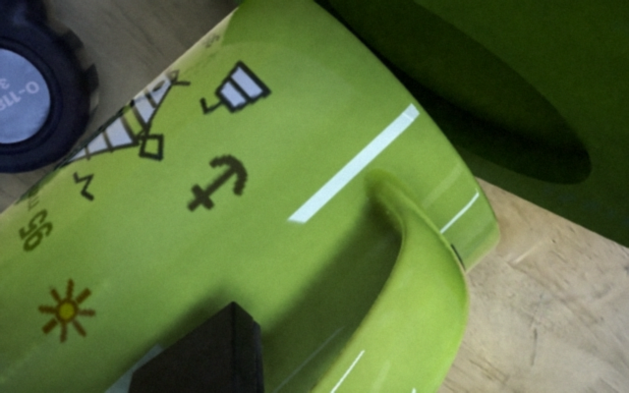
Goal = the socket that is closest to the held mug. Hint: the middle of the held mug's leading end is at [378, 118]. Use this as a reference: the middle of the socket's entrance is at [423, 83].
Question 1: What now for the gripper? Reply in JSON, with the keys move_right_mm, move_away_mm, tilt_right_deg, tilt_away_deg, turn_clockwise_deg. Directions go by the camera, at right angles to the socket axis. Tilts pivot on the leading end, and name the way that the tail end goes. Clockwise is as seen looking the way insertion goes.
{"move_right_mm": 4.1, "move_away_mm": -4.3, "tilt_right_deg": 13, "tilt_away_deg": 2, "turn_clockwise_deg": 0}
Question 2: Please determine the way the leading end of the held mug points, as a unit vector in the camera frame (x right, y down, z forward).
[0.75, -0.67, 0.02]
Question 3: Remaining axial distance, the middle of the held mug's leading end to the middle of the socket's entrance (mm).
12.6 mm
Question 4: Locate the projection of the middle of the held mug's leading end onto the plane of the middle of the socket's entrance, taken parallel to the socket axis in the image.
[406, 77]
